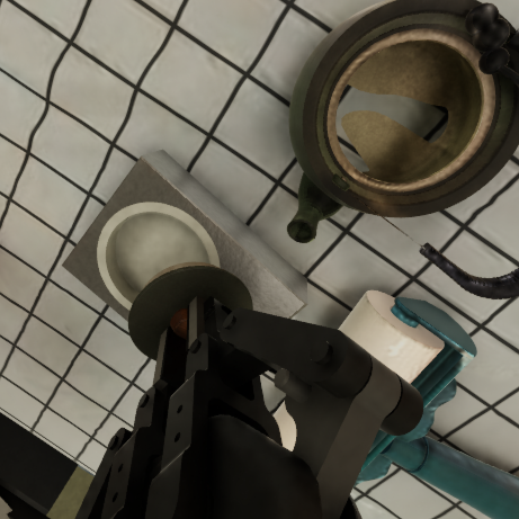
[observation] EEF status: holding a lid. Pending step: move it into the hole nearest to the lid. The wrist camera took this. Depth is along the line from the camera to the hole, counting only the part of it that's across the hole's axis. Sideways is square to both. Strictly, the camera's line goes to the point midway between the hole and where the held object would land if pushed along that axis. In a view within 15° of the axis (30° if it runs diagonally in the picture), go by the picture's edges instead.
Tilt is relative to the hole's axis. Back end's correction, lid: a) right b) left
b
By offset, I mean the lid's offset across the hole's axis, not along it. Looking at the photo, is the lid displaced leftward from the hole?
No
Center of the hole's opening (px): [156, 265]
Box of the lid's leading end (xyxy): [136, 260, 237, 342]
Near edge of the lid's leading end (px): [216, 264]
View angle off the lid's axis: 39.8°
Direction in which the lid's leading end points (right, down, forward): [-0.22, -0.50, 0.84]
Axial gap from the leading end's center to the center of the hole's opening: 20.4 mm
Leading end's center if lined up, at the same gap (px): [142, 280]
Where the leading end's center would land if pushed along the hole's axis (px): [198, 286]
